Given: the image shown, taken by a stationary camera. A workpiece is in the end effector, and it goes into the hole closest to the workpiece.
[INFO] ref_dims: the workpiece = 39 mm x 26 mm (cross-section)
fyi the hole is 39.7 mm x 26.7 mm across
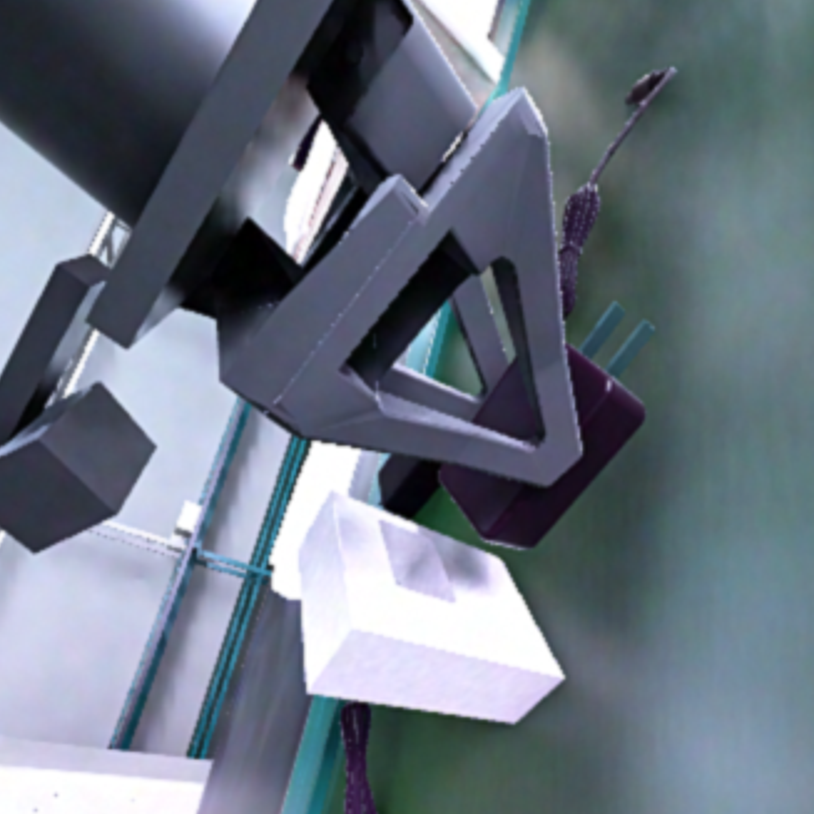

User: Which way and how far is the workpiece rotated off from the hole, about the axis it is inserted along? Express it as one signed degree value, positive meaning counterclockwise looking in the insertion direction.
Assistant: +14°
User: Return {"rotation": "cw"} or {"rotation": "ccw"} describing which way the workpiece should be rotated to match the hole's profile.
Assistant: {"rotation": "cw"}
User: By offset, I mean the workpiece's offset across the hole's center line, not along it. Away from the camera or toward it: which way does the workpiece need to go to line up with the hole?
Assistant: toward
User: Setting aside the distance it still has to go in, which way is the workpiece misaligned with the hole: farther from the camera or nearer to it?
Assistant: Farther
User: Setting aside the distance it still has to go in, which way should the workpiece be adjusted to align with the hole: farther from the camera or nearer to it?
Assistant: Nearer
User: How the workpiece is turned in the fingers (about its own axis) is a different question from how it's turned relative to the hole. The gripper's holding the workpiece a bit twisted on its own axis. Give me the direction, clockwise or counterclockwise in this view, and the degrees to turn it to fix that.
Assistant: Clockwise, 18°
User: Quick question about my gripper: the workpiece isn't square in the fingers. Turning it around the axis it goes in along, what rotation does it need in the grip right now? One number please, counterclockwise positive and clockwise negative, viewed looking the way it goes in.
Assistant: -18°
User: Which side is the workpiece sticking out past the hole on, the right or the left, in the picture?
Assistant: right
